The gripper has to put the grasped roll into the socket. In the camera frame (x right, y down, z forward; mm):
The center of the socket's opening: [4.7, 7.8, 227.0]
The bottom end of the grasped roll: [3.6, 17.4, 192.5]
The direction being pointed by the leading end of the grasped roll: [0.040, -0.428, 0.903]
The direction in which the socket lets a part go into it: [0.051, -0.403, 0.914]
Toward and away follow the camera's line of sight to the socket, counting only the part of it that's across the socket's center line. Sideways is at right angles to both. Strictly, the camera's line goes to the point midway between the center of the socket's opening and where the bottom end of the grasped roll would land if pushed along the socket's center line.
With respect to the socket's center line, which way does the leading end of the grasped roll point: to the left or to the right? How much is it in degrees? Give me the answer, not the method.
1° left
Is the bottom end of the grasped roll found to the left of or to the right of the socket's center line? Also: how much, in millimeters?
0.4 mm right
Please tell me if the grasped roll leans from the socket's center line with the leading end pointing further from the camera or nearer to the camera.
nearer
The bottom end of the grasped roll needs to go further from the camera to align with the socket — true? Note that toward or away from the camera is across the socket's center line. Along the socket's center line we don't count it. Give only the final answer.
yes
